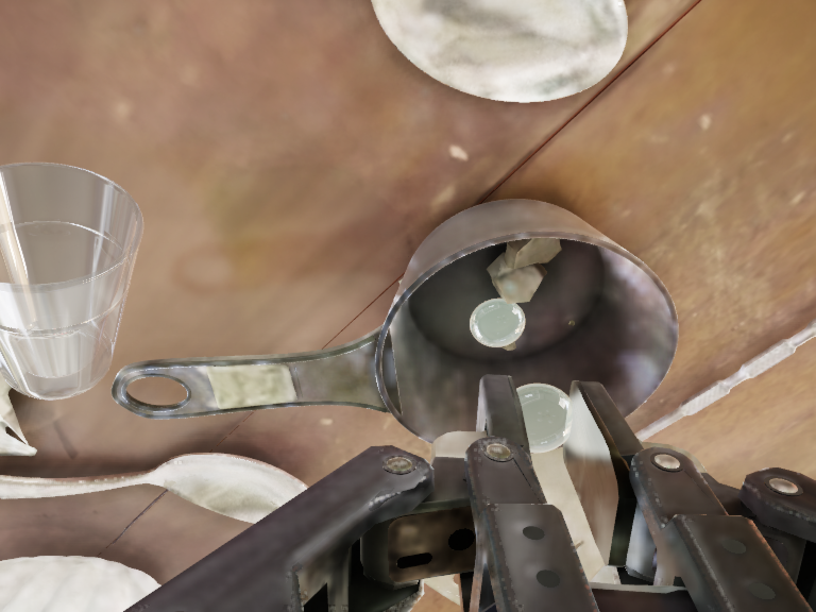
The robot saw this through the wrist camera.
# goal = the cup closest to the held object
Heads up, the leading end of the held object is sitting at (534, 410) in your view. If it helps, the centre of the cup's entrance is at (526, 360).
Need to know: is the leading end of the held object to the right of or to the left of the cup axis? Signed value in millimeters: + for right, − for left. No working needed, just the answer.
-1.3
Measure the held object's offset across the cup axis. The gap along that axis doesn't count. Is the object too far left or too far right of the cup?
left
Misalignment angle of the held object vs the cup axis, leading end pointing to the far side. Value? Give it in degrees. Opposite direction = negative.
10
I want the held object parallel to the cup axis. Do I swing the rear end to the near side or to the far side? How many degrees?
10° to the far side
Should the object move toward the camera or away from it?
away
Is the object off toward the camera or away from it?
toward
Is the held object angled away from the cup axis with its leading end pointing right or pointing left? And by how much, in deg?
1° right
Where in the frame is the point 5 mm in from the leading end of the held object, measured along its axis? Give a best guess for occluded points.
(537, 422)
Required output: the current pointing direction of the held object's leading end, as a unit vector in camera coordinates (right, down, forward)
[0.04, -0.44, 0.90]
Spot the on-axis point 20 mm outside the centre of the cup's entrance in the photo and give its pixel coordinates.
(539, 407)
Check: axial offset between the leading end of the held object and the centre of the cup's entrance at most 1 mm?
No
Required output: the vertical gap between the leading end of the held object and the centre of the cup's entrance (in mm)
30.8
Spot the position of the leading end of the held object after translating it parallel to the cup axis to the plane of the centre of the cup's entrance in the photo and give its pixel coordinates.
(515, 335)
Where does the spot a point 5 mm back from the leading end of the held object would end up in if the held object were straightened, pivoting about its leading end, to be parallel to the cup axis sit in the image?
(538, 424)
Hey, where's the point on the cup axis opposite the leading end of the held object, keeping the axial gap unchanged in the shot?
(547, 437)
